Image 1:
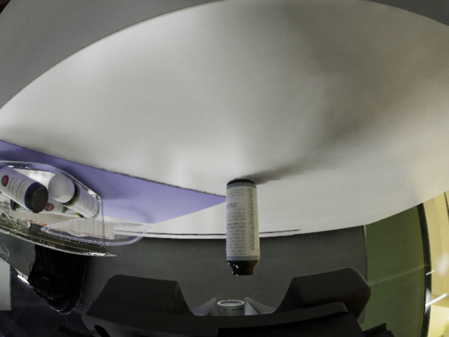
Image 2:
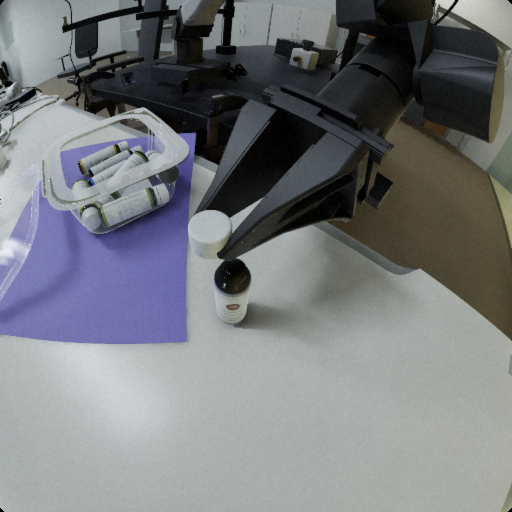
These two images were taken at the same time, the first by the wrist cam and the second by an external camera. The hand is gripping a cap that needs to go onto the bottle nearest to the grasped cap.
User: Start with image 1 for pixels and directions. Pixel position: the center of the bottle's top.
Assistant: (243, 274)
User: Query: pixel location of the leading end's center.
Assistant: (230, 302)
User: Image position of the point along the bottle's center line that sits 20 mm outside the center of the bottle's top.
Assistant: (243, 300)
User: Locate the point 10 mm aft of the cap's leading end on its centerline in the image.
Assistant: (230, 314)
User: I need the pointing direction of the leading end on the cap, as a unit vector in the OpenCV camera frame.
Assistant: [-0.01, -0.92, 0.40]
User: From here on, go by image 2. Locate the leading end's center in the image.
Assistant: (210, 242)
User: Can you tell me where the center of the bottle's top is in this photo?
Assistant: (233, 269)
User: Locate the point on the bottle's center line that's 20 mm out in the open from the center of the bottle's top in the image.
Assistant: (234, 249)
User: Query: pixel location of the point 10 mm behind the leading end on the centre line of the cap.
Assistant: (210, 229)
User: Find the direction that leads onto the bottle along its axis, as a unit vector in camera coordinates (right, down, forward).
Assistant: [-0.10, 0.56, 0.82]
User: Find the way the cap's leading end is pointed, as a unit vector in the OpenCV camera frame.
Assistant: [-0.11, 0.56, 0.82]
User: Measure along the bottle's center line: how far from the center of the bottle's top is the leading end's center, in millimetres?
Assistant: 24 mm
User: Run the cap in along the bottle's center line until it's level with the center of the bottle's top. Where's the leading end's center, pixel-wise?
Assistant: (212, 267)
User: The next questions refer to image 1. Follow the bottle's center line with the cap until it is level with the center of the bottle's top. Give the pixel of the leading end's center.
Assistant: (230, 273)
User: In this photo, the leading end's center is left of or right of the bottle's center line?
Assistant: left
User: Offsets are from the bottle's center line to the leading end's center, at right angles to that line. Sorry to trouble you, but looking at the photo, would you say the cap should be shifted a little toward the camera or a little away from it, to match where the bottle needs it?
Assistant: toward
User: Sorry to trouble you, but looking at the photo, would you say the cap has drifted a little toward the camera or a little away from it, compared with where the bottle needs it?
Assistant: away
